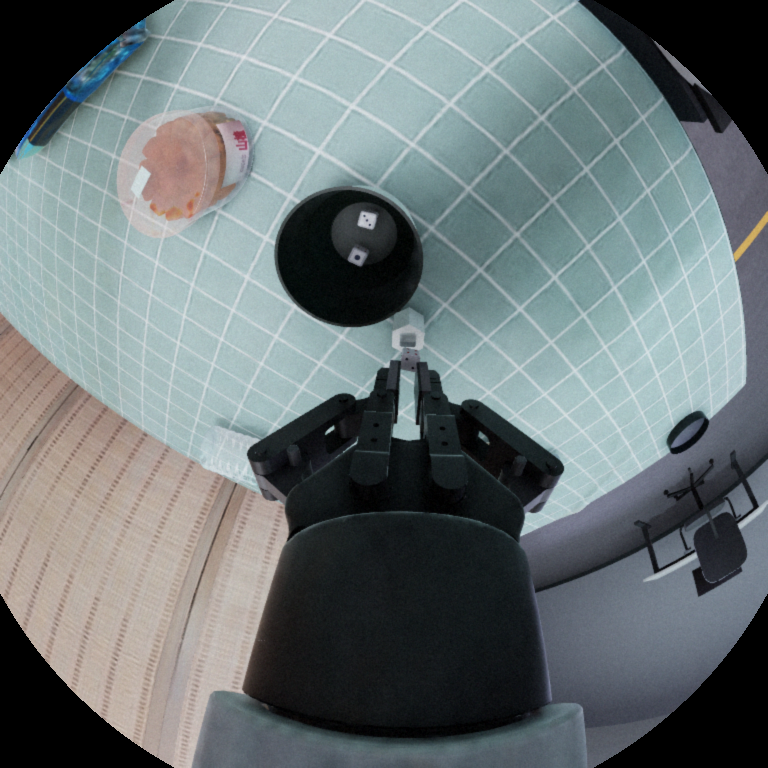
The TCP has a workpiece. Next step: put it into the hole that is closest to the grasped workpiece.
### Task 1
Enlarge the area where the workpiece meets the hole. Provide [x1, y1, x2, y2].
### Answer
[360, 270, 460, 370]
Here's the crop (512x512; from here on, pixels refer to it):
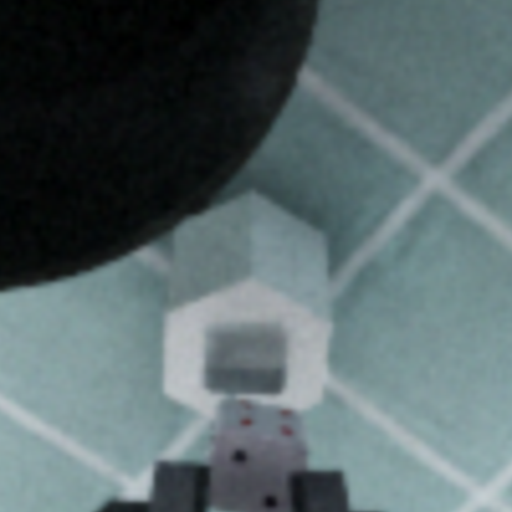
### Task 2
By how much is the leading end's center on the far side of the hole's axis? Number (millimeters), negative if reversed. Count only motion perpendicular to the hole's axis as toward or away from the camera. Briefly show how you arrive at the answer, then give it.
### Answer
Leading end at (254, 438), hole at (245, 359)
Gap along the axis ≈ 28.6 mm
Pushed straight in, it lands at (255, 321)
Its miss has a component of 38.0 px towards the camera
Scale that way ≈ 6.06 px/mm
Offset = 38.0 / 6.06 = 6.3 mm
So: -6.3
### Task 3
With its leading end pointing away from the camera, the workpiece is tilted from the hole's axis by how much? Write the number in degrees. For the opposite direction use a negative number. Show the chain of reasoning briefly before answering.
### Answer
Leading end at (254, 438)
10 mm back along its center line: (255, 474)
If it were straight, that would be at (253, 486)
The difference has a component of 11.1 px towards the camera
At about 6.76 px/mm, that's 11.1 / 6.76 = 1.6 mm
Its back end leans asin(1.6 / 10) = 9° that way, so its leading end points away from the camera
So: 9
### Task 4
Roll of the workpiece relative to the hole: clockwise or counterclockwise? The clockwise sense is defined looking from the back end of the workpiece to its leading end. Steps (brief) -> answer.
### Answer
Across its leading end, its midline runs from (210, 428) to (298, 448)
Matched to the hole, that would run from (209, 435) to (299, 441)
So it's rolled about 10° clockwise
So: clockwise
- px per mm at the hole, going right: 7.1
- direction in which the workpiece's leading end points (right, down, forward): [0.07, -0.51, 0.86]
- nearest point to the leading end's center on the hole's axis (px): (242, 478)
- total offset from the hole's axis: 6.4 mm
